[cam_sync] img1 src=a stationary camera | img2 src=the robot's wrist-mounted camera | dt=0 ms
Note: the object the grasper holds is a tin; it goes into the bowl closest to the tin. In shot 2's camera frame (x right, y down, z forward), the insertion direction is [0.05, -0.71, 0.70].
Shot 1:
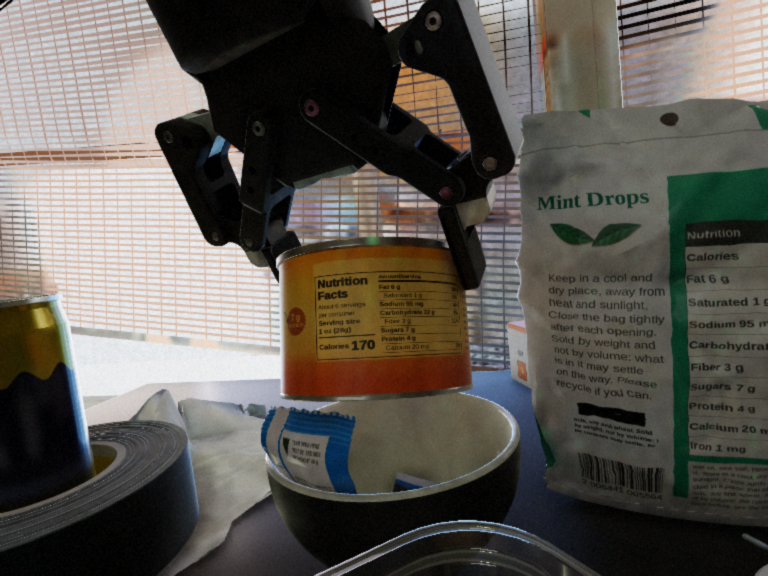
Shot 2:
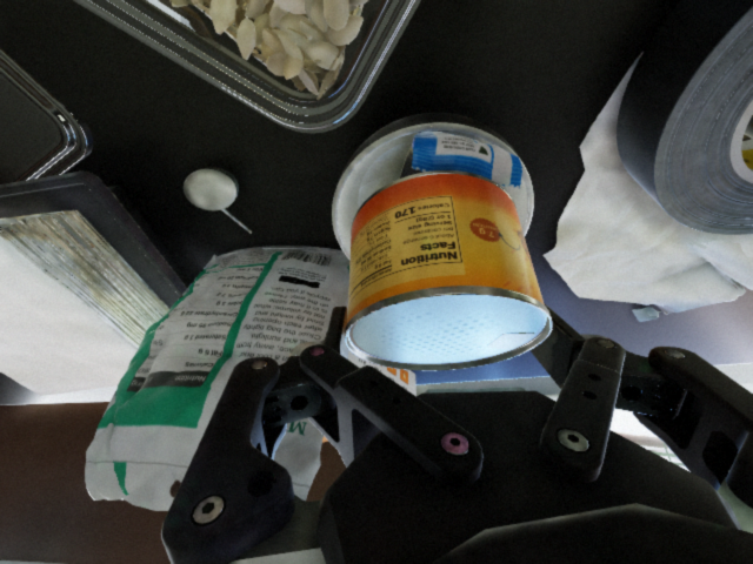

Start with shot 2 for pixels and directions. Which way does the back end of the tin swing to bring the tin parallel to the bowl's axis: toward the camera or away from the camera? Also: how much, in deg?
Toward, 14°

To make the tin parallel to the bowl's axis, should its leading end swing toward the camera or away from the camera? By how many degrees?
Away, 14°

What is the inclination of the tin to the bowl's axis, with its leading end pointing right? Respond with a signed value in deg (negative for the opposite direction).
-1

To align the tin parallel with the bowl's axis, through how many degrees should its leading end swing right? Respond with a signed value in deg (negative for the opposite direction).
+1

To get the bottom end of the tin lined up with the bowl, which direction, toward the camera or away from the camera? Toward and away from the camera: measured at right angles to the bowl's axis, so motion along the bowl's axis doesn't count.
Away

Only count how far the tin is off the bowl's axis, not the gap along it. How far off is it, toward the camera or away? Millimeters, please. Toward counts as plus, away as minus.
+11 mm
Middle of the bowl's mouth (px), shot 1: [391, 429]
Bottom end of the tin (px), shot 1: [377, 391]
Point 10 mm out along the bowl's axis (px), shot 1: [388, 409]
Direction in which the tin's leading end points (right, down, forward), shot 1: [0.05, 0.99, -0.14]
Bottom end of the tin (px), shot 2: [431, 234]
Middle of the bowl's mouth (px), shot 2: [429, 225]
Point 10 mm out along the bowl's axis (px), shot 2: [430, 236]
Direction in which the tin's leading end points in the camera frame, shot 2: [0.00, -0.86, 0.52]
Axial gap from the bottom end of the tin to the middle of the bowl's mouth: 22 mm
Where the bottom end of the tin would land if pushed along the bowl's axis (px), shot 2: [429, 210]
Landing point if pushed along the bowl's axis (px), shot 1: [382, 439]

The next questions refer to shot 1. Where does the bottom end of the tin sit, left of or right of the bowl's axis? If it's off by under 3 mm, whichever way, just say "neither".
Left
